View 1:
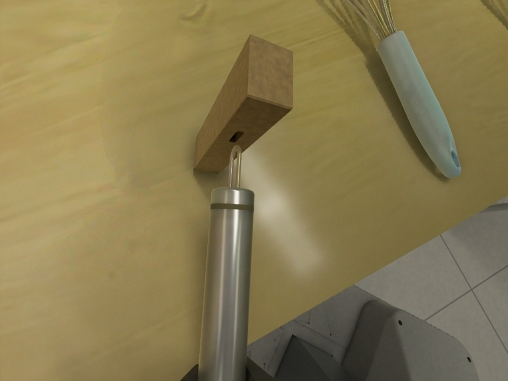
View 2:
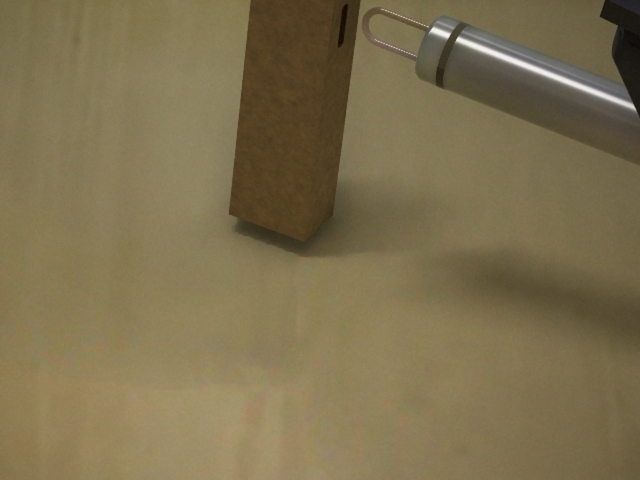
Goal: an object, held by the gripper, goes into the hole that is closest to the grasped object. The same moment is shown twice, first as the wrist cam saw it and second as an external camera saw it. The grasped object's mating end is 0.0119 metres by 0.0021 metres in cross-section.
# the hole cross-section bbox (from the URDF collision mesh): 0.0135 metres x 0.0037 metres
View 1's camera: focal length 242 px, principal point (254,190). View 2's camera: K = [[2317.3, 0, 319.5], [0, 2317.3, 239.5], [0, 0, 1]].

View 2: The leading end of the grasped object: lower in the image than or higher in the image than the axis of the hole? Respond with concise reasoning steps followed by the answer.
Leading end at (362,19), hole at (342,25)
Gap along the axis ≈ 6.2 mm
Pushed straight in, it lands at (342,13)
Its miss has a component of 11.6 px up in the image
Scale that way ≈ 3.59 px/mm
Offset = 11.6 / 3.59 = 3.2 mm
Answer: Higher

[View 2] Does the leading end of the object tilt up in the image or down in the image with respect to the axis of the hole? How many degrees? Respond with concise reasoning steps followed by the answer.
Leading end at (362,19)
50 mm back along its center line: (525,83)
If it were straight, that would be at (526,72)
The difference has a component of 10.9 px down in the image
At about 3.7 px/mm, that's 10.9 / 3.7 = 2.9 mm
Its rear end leans asin(2.9 / 50) = 3° that way, so its leading end points up in the image
Answer: 3° up

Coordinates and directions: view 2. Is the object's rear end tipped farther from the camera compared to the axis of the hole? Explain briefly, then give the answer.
Leading end at (362,19)
50 mm back along its center line: (525,83)
If it were straight, that would be at (526,72)
The difference has a component of 2.7 px farther from the camera
At about 1.05 px/mm, that's 2.7 / 1.05 = 2.6 mm
Its rear end leans asin(2.6 / 50) = 3° that way, so its leading end points closer to the camera
Answer: Yes

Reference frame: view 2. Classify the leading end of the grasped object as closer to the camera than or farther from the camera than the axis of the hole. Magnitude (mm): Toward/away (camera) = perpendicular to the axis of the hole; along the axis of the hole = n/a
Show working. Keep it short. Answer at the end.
View 2: leading end at (362,19), hole at (342,25)
View 1: leading end at (236,145), hole at (236,137)
Let g be the gap along the axis, d the offset away from view 2's camera, and s the offset downward in view 2
s ≈ -3.2 mm
In view 2 it looks 4.6 mm out along the axis: 0.93 g + 0.36 d = 4.6
In view 1 it looks 0.3 mm across the axis (right is positive): 0.69 d - 0.72 s = 0.3
Solving: g = 6.1 mm, d = -2.9 mm
Answer: 2.9 mm closer
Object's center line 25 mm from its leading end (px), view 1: (232,199)
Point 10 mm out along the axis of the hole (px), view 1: (235,156)
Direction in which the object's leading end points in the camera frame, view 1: [0.05, -0.99, 0.14]
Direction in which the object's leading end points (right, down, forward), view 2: [-0.88, -0.37, 0.29]
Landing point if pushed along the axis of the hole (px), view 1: (236,133)

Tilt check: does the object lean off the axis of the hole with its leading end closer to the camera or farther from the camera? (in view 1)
Closer

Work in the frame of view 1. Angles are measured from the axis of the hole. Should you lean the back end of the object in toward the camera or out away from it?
toward
